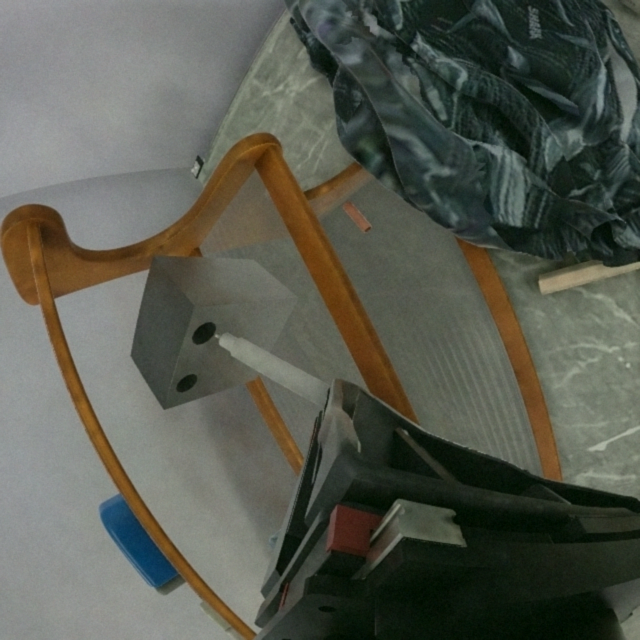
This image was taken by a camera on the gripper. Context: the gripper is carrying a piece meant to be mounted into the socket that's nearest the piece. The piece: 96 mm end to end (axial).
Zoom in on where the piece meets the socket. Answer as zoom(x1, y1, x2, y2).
zoom(170, 290, 280, 400)
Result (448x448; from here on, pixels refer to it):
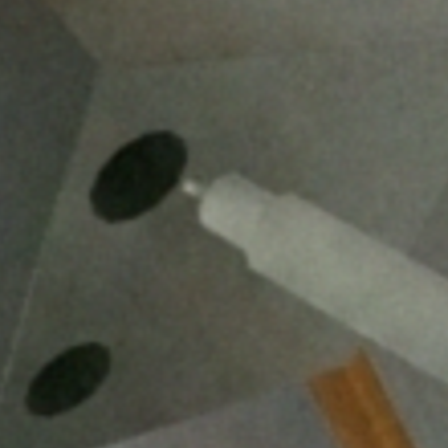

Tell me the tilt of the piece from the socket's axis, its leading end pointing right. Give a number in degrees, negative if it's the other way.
-15

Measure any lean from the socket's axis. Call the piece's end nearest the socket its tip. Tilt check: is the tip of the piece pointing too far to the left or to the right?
left

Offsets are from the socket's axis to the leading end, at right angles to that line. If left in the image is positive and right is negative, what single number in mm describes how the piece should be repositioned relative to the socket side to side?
+4.1 mm

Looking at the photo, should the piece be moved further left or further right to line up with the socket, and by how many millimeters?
Further left, 4.1 mm

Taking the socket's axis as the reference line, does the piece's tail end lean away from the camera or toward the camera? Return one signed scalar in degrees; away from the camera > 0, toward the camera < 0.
-2

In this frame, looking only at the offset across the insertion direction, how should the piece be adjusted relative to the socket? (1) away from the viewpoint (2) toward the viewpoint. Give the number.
2

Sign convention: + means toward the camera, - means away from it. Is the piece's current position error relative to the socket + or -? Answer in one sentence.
The error is -.

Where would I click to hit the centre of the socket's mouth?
(139, 177)

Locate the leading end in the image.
(186, 180)

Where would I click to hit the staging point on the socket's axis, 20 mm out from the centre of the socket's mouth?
(235, 290)

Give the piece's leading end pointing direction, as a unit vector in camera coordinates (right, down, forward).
[-0.86, -0.40, 0.32]

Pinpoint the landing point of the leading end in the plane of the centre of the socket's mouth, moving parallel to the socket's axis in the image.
(177, 169)

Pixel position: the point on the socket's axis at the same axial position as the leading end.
(148, 188)
